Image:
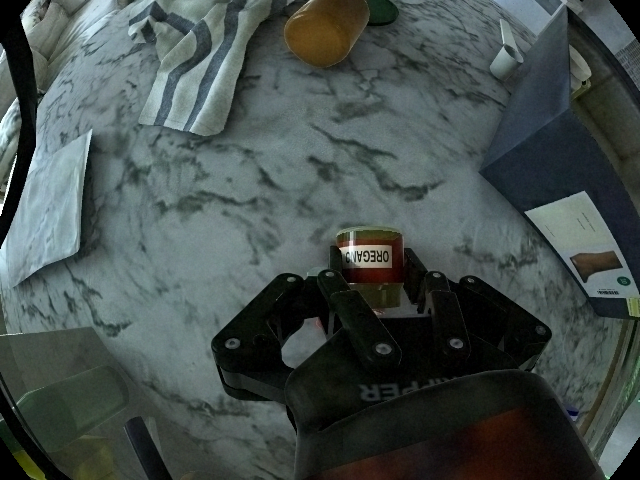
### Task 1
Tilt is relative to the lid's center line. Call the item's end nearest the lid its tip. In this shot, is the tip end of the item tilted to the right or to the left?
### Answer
It's tilted to the right.
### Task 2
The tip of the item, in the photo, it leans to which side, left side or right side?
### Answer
right
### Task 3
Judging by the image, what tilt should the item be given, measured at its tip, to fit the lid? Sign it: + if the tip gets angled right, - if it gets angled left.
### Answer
-7.1°
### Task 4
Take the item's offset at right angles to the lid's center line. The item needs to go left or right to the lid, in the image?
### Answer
Left
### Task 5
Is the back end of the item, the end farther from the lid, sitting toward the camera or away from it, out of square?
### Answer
Away from it
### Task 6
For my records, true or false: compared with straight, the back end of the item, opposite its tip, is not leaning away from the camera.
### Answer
False
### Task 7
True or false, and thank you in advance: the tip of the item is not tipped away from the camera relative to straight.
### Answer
True
